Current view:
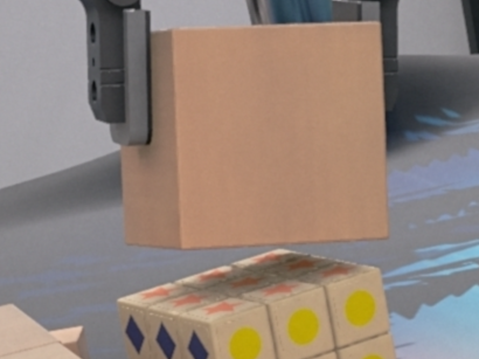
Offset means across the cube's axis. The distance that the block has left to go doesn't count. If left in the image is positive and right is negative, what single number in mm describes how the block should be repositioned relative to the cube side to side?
+4.3 mm
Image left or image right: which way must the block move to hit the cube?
Image left
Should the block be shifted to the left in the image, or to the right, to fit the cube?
It should be shifted to the left.
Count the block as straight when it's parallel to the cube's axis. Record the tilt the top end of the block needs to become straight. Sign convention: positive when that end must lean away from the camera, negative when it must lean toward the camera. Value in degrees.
-9.8°
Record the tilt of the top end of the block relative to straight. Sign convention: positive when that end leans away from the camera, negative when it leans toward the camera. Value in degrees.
9.8°
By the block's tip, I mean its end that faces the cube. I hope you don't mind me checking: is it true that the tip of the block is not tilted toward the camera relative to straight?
No
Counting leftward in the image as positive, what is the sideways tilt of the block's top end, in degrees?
-8.3°
